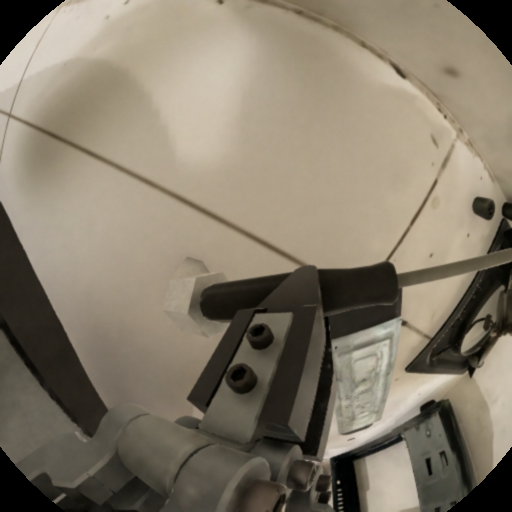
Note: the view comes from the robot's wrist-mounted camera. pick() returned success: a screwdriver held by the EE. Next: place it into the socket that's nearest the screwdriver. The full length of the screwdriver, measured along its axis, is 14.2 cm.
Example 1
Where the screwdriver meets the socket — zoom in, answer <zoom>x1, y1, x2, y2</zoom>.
<zoom>100, 200, 340, 440</zoom>
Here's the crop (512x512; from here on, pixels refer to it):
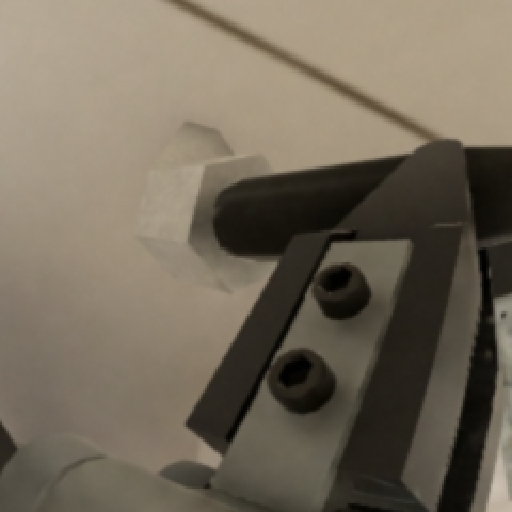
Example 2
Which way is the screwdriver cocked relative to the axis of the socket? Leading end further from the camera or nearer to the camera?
Nearer
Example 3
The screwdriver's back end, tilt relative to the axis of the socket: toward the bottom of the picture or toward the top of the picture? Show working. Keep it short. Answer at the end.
Leading end at (232, 221)
50 mm back along its center line: (459, 200)
If it were straight, that would be at (436, 224)
The difference has a component of 25.4 px toward the top of the picture
At about 6.09 px/mm, that's 25.4 / 6.09 = 4.2 mm
Its back end leans asin(4.2 / 50) = 5° that way, so its leading end points toward the bottom of the picture
Answer: Up
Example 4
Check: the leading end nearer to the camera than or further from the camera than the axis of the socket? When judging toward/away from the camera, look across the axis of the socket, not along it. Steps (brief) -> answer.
Leading end at (232, 221), socket at (247, 221)
Gap along the axis ≈ 5.8 mm
Pushed straight in, it lands at (216, 220)
Its miss has a component of 30.1 px nearer to the camera
Scale that way ≈ 3.35 px/mm
Offset = 30.1 / 3.35 = 9.0 mm
Answer: Nearer
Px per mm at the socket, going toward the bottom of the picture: 4.1
